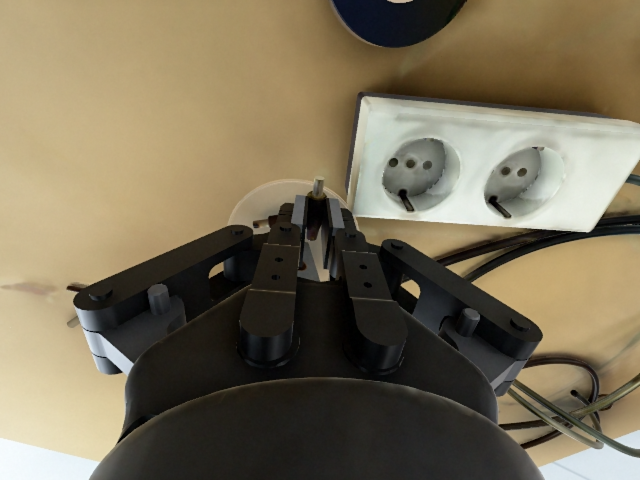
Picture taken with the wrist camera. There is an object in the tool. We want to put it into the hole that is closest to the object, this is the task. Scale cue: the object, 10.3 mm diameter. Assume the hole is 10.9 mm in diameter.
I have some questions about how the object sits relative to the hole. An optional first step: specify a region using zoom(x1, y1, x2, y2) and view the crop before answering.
zoom(240, 160, 400, 320)
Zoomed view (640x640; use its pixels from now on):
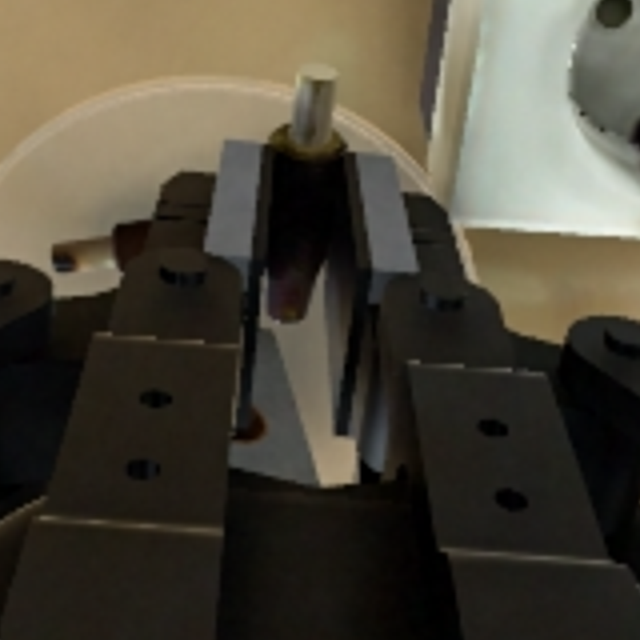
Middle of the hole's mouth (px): (232, 417)
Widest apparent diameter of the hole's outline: 68 px
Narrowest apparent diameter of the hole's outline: 40 px
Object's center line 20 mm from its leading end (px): (301, 194)
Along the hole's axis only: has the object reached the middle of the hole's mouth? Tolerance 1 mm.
No
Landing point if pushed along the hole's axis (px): (225, 444)
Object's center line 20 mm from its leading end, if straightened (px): (338, 199)
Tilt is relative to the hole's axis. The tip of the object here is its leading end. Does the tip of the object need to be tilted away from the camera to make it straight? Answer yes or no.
no
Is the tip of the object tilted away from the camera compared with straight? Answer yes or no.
yes
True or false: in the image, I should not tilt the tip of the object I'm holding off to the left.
False
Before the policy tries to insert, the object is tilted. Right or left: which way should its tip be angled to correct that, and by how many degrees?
Left, 14 degrees
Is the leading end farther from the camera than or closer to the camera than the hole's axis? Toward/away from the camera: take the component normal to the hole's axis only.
Closer
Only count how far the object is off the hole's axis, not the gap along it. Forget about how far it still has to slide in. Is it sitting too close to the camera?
Yes
